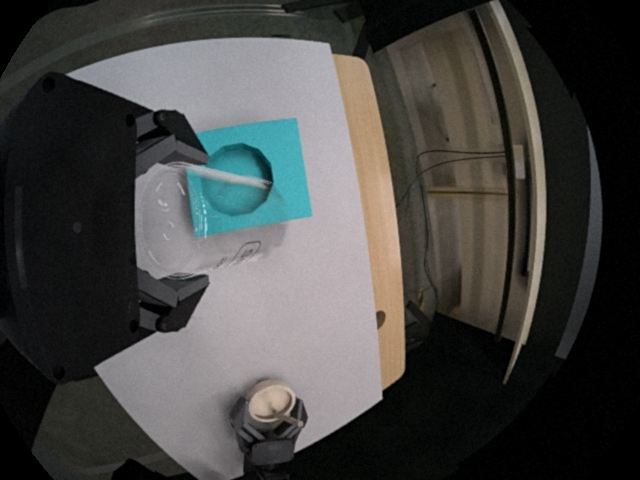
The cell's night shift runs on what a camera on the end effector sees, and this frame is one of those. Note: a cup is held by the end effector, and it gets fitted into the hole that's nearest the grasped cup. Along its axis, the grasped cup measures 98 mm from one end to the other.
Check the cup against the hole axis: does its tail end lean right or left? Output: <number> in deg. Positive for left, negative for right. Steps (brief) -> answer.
Leading end at (251,219)
50 mm back along its center line: (214,219)
If it were straight, that would be at (248,218)
The difference has a component of 34.5 px left
At about 1.35 px/mm, that's 34.5 / 1.35 = 25.6 mm
Its tail end leans asin(25.6 / 50) = 31° that way, so its leading end points right
=> 31
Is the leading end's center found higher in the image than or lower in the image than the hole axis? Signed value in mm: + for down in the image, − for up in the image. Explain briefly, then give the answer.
Leading end at (251,219), hole at (236,178)
Gap along the axis ≈ 25.3 mm
Pushed straight in, it lands at (252,219)
Its miss has a component of 41.4 px down in the image
Scale that way ≈ 0.98 px/mm
Offset = 41.4 / 0.98 = 42.2 mm
=> 42.2
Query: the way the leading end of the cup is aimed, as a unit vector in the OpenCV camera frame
[0.30, -0.08, 0.95]
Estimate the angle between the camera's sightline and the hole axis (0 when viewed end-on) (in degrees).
12
